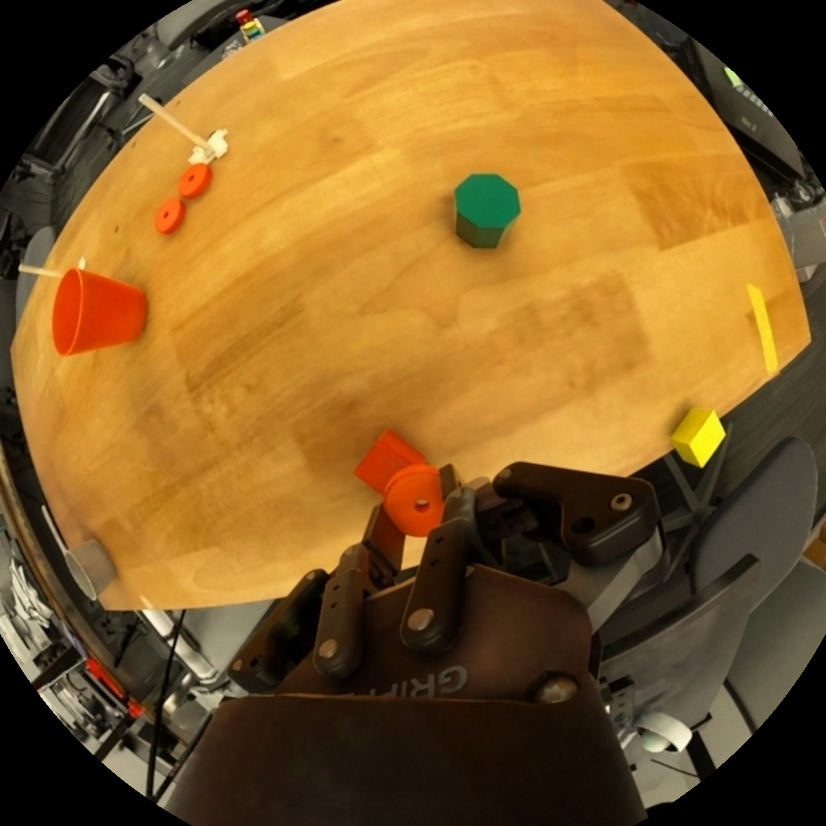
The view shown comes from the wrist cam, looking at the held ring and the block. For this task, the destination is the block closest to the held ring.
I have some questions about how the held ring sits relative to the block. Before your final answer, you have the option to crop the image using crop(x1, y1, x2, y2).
crop(300, 370, 520, 590)
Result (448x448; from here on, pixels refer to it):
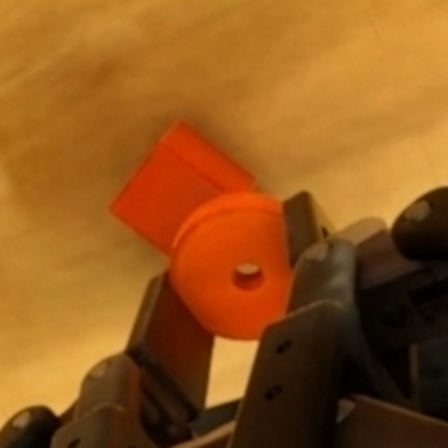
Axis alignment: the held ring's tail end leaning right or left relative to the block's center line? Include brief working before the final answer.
Leading end at [246, 260]
10 mm back along its center line: [245, 278]
If it were straight, that would be at [242, 277]
The difference has a component of 3.0 px right
At about 4.19 px/mm, that's 3.0 / 4.19 = 0.7 mm
Its tail end leans asin(0.7 / 10) = 4° that way, so its leading end points left
Answer: Right
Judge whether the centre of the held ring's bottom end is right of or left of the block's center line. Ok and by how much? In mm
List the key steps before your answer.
Leading end at [246, 260], block at [176, 211]
Gap along the axis ≈ 26.3 mm
Pushed straight on, it lands at [253, 222]
Its miss has a component of 76.3 px right
Scale that way ≈ 3.44 px/mm
Offset = 76.3 / 3.44 = 22.2 mm
Answer: 22.2 mm right
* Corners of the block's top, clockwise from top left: [159, 140], [250, 210], [192, 277], [105, 211]
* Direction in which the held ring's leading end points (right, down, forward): [0.03, -0.18, 0.98]
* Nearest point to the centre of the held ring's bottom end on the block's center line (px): [158, 246]
